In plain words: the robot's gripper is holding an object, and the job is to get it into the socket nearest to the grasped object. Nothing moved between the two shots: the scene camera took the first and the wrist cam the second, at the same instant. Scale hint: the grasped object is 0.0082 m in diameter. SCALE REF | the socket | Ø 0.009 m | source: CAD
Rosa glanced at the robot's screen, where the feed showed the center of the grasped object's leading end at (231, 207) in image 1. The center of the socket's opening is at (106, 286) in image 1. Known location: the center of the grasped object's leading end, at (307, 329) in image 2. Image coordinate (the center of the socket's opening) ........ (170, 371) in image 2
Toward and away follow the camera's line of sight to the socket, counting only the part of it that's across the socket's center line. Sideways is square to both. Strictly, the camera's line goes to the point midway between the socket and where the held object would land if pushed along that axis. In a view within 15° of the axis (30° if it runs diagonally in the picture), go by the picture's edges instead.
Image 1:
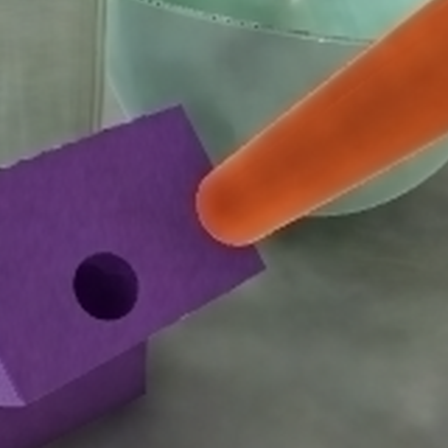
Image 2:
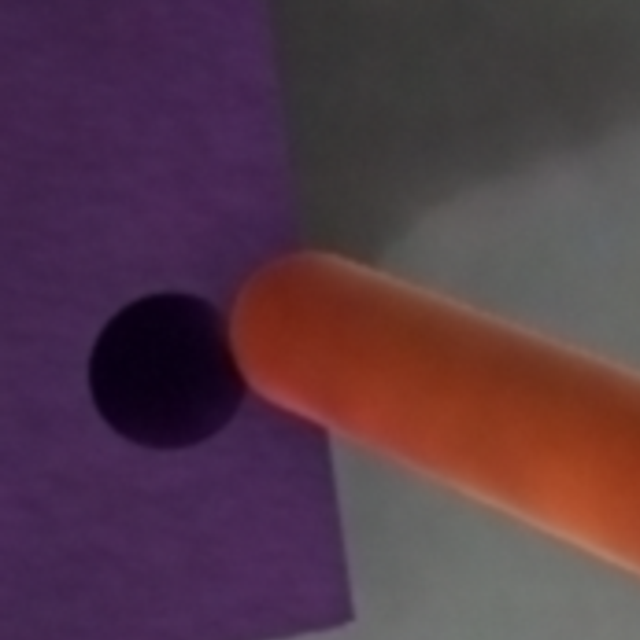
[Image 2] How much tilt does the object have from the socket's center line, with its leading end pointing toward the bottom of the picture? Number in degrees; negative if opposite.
-1
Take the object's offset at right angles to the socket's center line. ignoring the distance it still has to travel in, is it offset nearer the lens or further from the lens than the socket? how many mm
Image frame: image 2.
nearer the lens, 4.2 mm
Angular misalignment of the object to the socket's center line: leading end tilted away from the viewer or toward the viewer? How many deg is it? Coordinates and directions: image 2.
1 deg away
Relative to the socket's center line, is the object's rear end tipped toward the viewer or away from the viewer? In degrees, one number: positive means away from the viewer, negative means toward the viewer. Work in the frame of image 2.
-1
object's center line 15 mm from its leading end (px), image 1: (316, 151)
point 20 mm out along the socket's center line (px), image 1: (169, 251)
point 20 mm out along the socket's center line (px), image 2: (309, 429)
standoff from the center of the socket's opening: 24.5 mm
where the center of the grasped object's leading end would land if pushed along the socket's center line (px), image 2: (135, 264)
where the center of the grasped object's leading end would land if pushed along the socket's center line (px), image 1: (142, 259)
